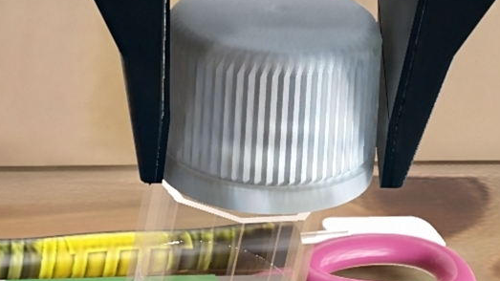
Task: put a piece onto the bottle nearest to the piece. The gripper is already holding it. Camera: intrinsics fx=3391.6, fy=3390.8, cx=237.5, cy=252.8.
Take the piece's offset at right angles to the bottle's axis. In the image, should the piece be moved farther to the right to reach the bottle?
No
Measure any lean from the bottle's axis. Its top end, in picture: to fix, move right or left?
right
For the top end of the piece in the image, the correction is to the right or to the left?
right
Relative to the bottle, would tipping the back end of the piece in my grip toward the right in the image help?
Yes
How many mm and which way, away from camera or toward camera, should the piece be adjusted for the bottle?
4.6 mm away from the camera.
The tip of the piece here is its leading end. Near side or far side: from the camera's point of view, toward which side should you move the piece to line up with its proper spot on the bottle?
Far side
